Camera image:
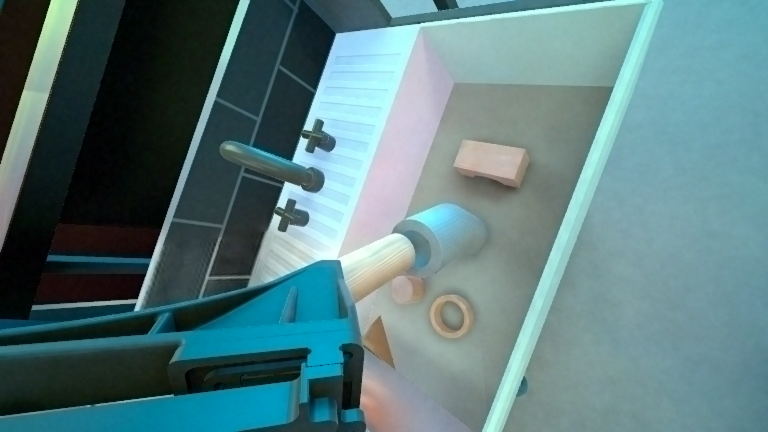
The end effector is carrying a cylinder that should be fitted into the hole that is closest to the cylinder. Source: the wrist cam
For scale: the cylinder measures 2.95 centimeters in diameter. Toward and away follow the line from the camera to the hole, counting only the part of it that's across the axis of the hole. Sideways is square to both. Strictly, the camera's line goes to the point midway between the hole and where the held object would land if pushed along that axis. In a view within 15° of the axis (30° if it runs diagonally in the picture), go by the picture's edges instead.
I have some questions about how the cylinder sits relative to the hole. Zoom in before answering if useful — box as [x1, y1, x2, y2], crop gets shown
[300, 190, 440, 330]
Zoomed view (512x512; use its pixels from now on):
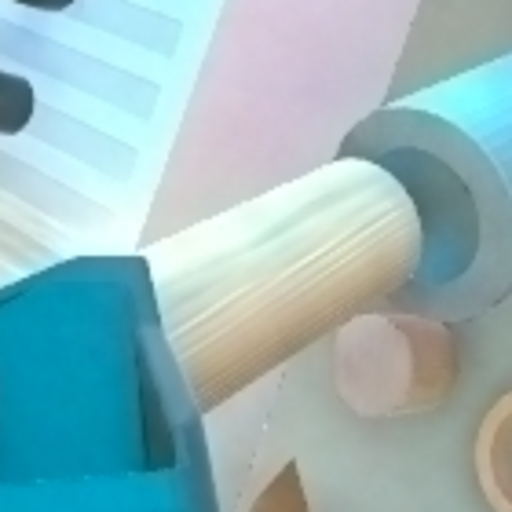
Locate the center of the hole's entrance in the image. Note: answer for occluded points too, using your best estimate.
(418, 216)
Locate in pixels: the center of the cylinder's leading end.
(363, 225)
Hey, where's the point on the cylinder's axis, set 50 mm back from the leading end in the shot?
(201, 314)
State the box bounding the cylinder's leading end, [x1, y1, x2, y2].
[308, 158, 422, 290]
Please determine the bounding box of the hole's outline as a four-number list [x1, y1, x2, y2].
[361, 147, 480, 283]
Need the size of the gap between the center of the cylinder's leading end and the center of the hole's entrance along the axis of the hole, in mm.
6.6 mm
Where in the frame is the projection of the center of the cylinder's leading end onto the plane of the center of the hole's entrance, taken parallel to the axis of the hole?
(381, 215)
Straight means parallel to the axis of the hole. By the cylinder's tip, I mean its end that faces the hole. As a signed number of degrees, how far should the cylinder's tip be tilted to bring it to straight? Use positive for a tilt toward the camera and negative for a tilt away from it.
+2.5°
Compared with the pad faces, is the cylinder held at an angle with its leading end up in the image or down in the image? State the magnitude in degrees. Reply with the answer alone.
Down, 0.7°
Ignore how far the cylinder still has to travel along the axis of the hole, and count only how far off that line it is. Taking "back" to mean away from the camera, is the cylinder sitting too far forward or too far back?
too far back
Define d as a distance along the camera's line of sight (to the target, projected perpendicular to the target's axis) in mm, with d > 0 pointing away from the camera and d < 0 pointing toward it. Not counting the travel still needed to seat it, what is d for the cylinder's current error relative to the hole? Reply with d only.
9.1
